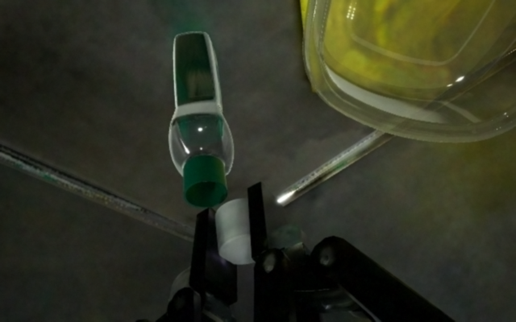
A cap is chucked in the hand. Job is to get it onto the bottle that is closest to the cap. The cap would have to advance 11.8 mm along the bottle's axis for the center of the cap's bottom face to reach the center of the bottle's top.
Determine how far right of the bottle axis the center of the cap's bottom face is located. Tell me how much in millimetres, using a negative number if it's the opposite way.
+15
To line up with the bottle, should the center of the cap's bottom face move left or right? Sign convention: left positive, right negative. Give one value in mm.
+15
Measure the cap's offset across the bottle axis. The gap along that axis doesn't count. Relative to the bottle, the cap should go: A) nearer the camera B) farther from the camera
A
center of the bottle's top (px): [205, 194]
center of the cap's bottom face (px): [240, 214]
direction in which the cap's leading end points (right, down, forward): [-0.17, -0.69, 0.71]
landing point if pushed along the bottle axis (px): [237, 194]
